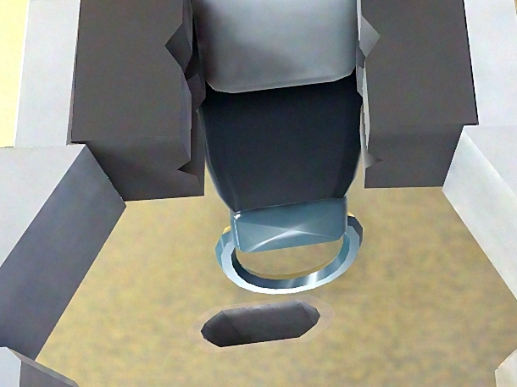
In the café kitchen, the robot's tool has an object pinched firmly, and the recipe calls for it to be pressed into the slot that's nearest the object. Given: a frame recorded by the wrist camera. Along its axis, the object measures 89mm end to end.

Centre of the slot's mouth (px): (259, 323)
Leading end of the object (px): (292, 288)
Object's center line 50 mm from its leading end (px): (279, 71)
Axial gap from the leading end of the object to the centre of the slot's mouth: 21.9 mm
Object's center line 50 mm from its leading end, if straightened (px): (170, 88)
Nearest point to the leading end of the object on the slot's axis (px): (218, 264)
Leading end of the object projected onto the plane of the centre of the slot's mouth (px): (328, 346)
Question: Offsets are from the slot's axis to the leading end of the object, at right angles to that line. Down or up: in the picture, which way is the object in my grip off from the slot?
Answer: down
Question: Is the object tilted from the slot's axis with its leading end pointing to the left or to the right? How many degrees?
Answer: Left, 14°
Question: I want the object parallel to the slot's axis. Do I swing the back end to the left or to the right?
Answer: Left
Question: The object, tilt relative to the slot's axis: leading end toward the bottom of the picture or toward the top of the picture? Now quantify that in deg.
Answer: Down, 1°
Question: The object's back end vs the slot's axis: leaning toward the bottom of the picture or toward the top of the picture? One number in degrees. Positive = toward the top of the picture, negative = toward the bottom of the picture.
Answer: 1
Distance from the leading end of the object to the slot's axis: 13.5 mm
